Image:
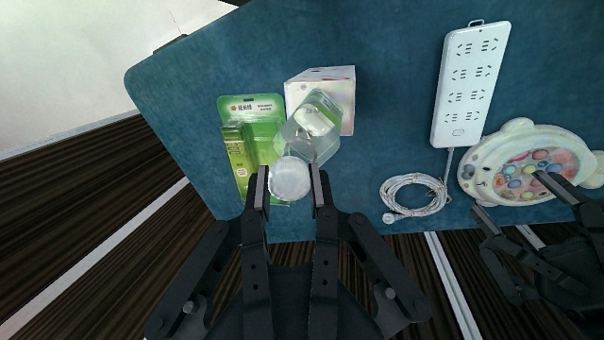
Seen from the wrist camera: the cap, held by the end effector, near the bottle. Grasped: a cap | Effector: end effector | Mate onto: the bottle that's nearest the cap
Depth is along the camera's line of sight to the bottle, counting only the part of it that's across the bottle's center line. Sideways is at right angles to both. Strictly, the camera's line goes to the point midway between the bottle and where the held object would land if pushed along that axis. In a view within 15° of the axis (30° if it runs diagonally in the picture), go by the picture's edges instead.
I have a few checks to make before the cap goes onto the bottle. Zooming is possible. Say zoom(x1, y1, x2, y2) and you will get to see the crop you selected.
zoom(240, 110, 340, 210)
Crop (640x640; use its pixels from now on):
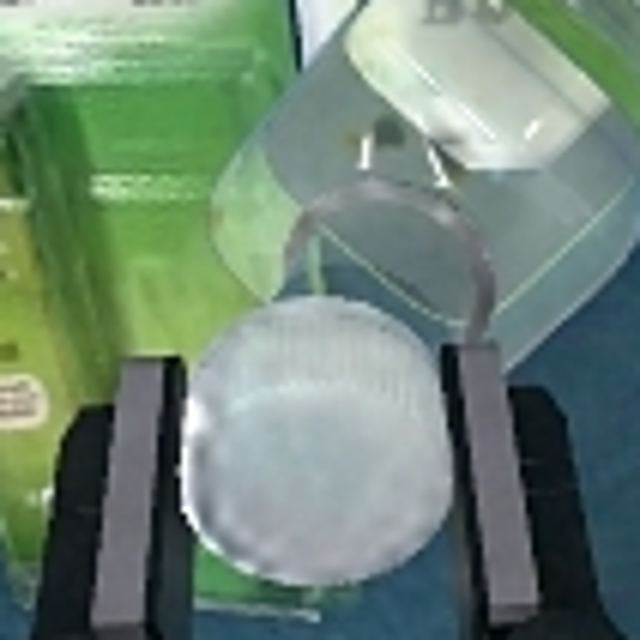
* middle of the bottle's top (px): (387, 284)
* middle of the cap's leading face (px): (316, 401)
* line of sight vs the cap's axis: 38°
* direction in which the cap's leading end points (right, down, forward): [-0.06, -0.60, 0.80]
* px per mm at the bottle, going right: 6.9
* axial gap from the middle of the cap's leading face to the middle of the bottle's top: 32.1 mm
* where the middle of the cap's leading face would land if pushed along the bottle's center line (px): (371, 285)
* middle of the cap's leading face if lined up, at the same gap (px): (334, 401)
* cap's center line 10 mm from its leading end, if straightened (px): (295, 446)
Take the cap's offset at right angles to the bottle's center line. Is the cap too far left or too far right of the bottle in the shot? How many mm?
Left, 2.0 mm
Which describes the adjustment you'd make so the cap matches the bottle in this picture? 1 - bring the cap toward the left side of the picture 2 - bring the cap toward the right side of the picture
2
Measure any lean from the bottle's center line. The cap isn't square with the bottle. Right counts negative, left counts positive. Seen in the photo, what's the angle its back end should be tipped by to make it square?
16°
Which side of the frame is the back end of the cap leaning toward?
Right
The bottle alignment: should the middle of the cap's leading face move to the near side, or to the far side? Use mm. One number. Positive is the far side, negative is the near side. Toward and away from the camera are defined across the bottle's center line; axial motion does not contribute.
-1.2
